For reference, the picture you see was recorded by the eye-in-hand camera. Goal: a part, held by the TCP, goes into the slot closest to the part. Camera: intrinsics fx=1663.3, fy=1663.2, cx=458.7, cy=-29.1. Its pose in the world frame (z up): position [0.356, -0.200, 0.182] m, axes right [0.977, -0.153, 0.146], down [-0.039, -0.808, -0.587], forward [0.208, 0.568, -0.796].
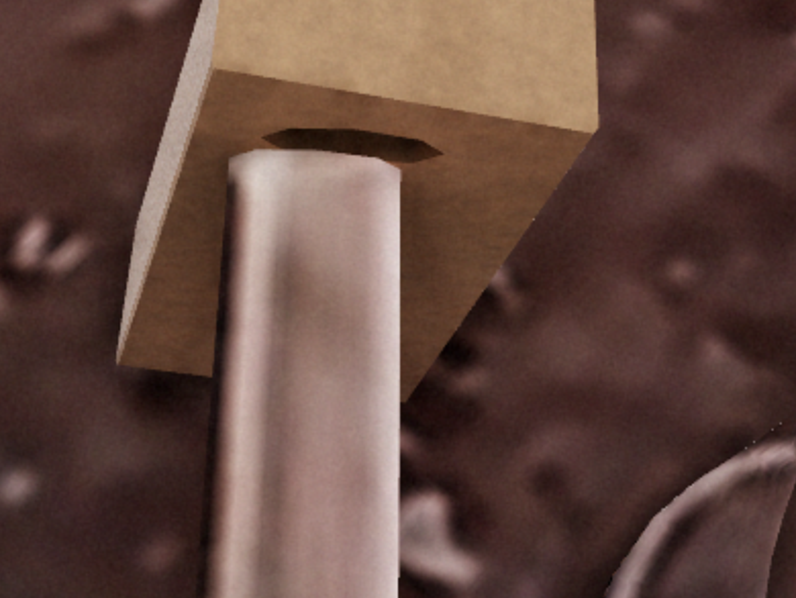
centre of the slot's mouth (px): (352, 145)
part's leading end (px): (315, 163)
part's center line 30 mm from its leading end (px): (300, 530)
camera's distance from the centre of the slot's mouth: 13.6 cm
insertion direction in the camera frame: [0.02, -0.80, 0.60]
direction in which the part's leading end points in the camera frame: [-0.02, -0.79, 0.61]
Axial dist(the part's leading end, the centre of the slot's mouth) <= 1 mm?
yes
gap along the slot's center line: 0.6 mm
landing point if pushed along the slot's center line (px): (315, 156)
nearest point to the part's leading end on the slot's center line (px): (352, 152)
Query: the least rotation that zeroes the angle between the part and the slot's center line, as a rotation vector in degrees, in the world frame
[1, 0, -2]
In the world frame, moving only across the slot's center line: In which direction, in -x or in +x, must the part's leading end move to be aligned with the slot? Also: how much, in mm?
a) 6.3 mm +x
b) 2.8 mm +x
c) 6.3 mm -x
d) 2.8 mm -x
b
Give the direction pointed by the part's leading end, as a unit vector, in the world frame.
[0.14, 0.99, -0.02]
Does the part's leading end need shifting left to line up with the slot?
no
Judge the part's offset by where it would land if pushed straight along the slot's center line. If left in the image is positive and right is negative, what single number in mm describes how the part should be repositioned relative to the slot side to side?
-2.9 mm
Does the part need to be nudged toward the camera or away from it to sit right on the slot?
Toward it
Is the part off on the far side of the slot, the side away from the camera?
Yes
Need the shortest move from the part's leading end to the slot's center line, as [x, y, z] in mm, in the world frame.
[2.8, -0.5, 2.3]
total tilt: 2 deg
